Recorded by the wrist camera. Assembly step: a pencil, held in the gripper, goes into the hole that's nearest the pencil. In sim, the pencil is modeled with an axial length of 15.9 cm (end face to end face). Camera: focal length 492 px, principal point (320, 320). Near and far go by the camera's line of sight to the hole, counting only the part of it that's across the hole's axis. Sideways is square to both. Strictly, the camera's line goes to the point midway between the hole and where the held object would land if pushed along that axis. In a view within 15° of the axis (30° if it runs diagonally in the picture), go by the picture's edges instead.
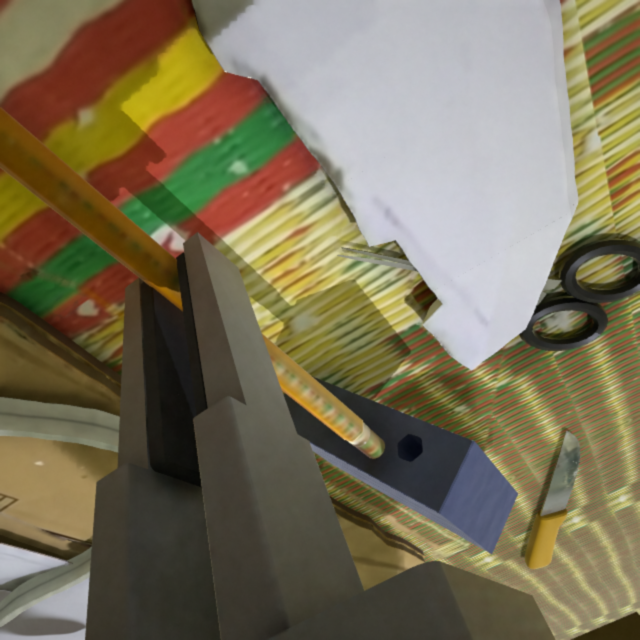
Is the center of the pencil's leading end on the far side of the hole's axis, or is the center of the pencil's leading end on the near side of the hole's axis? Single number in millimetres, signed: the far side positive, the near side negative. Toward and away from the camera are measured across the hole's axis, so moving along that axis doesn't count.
+6
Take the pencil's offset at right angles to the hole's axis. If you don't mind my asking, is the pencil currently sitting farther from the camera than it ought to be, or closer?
farther
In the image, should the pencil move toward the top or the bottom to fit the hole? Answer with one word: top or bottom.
top
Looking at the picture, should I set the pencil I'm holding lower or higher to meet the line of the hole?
higher
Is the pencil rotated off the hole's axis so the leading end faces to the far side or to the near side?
near side
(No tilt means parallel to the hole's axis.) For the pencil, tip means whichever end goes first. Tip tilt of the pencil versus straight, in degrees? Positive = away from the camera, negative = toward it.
-6°
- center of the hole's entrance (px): (409, 447)
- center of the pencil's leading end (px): (377, 449)
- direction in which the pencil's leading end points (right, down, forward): [0.58, 0.57, 0.58]
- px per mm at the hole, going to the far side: 2.9
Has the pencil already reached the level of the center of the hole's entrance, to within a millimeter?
no
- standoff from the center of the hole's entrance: 3 mm
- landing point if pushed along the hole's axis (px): (381, 453)
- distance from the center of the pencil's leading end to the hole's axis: 10 mm
